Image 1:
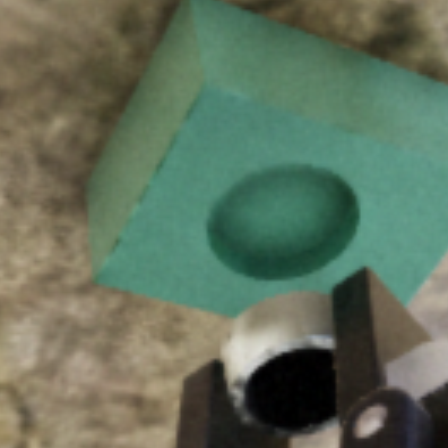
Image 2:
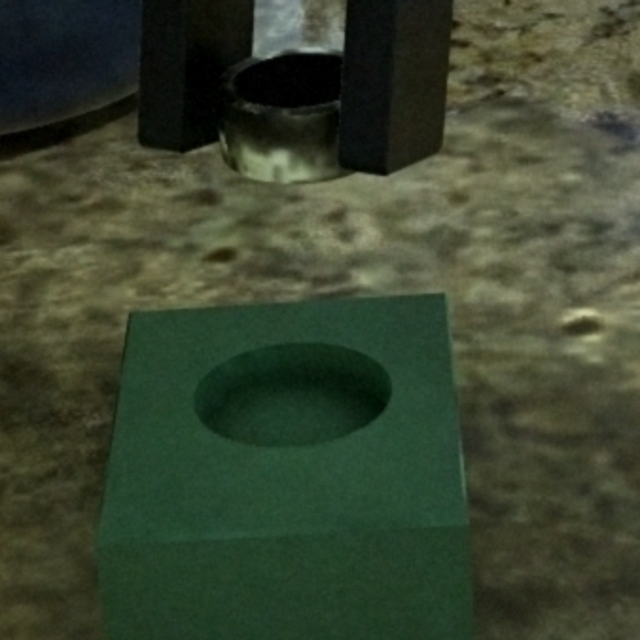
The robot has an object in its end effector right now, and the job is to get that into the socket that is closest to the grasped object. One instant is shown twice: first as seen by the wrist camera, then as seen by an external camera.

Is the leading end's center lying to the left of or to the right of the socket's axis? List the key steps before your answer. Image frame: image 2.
Leading end at (303, 149), socket at (292, 393)
Gap along the axis ≈ 36.7 mm
Pushed straight in, it lands at (321, 366)
Its miss has a component of 31.5 px to the right
Scale that way ≈ 6.63 px/mm
Offset = 31.5 / 6.63 = 4.8 mm
Final answer: Right
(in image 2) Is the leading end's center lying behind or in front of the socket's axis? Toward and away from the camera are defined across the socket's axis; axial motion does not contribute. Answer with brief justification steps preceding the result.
Image 2: leading end at (303, 149), socket at (292, 393)
Image 1: leading end at (292, 341), socket at (284, 224)
Let g be the gap along the axis, d the offset away from image 2's camera, and s the offset to the right in image 2
s ≈ 4.8 mm
In image 2 it looks 34.9 mm out along the axis: 0.85 g + 0.52 d = 34.9
In image 1 it looks 19.3 mm out along the axis: 0.68 g - 0.41 d - 0.6 s = 19.3
Solving: g = 36.8 mm, d = 6.9 mm
Final answer: Behind
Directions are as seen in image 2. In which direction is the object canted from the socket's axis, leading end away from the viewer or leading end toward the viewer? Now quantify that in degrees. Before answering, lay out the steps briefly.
Leading end at (303, 149)
10 mm back along its center line: (299, 85)
If it were straight, that would be at (298, 85)
The difference has a component of 0.3 px away from the viewer
At about 2.87 px/mm, that's 0.3 / 2.87 = 0.1 mm
Its tail end leans asin(0.1 / 10) = 1° that way, so its leading end points toward the viewer
Final answer: Toward, 1°
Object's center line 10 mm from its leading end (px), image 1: (302, 386)
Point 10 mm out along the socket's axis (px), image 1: (292, 260)
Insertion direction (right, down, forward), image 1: [-0.18, -0.67, 0.72]
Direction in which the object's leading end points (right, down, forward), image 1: [-0.17, -0.66, 0.73]
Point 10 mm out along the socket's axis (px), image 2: (287, 335)
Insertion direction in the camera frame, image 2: [0.07, 0.86, 0.50]
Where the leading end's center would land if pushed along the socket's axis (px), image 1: (261, 198)
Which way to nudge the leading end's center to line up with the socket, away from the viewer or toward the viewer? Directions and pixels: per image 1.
Away
